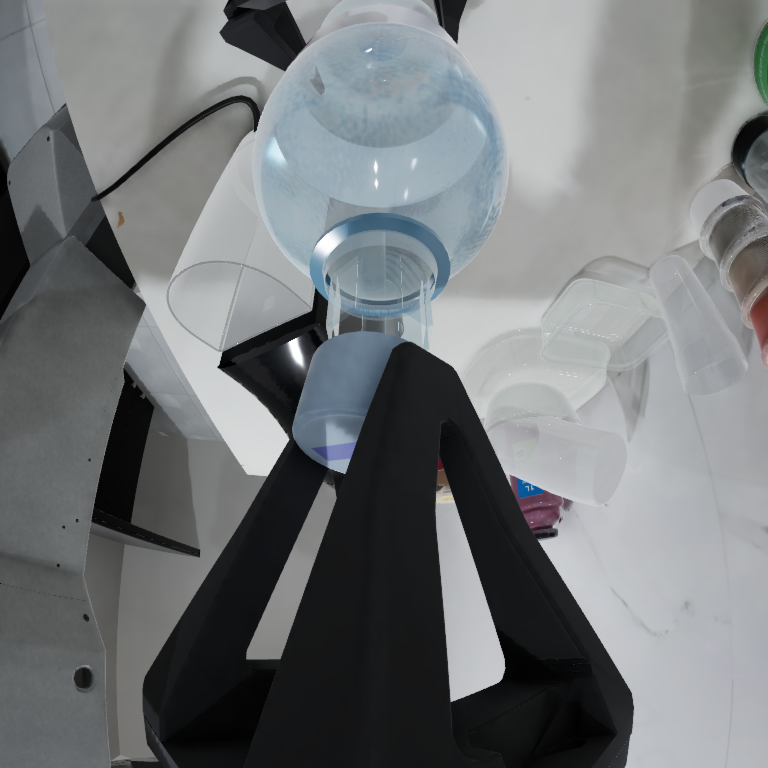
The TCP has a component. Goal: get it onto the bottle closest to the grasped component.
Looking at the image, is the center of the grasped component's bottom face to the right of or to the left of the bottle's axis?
left

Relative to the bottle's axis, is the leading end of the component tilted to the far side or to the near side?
far side

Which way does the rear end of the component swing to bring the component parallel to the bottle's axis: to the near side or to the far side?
far side

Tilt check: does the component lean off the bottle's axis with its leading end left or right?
right

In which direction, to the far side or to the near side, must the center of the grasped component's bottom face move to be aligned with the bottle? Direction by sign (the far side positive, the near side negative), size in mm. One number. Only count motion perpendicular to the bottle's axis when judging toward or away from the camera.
-7.1

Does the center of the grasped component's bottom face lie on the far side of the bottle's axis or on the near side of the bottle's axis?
far side
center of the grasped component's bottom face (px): (376, 379)
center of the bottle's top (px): (379, 337)
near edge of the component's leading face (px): (378, 332)
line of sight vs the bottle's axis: 54°
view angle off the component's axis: 53°
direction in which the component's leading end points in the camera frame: [0.15, -0.79, 0.60]
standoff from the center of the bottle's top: 5.7 mm
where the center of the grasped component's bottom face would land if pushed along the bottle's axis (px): (376, 356)
